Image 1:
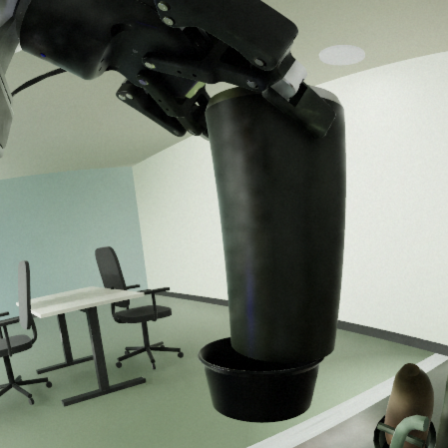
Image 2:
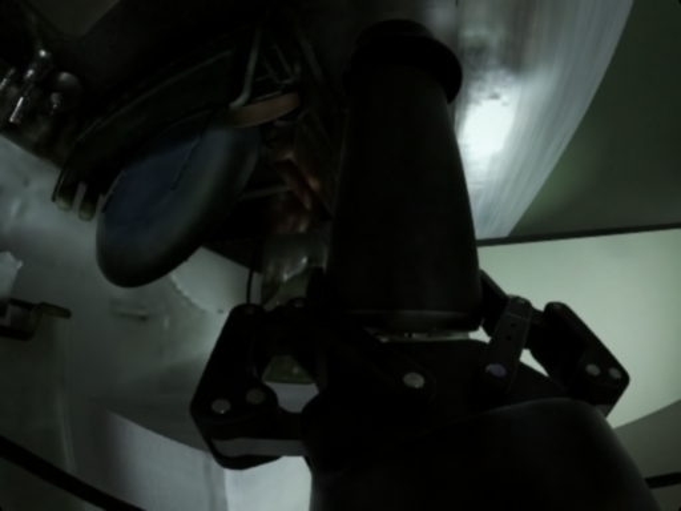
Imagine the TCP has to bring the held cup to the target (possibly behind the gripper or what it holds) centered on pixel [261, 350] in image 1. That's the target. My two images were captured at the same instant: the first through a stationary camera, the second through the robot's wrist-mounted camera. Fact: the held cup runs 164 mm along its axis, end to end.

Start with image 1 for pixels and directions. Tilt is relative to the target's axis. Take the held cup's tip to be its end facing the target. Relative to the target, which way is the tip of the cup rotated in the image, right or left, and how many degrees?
Left, 2 degrees
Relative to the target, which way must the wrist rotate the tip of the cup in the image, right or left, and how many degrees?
Right, 2 degrees
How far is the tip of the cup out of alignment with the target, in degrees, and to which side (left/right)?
2 degrees, left
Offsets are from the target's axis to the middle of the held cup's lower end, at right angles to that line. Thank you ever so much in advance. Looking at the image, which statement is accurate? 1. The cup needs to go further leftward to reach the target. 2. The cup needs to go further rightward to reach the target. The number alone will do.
1
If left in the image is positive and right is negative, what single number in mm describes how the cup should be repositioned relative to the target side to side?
+14.7 mm
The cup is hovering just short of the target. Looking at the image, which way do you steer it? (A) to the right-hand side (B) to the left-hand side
B
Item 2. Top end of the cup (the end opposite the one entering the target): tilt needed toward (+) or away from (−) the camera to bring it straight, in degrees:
-3°
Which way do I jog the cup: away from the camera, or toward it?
toward
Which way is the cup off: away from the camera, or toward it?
away
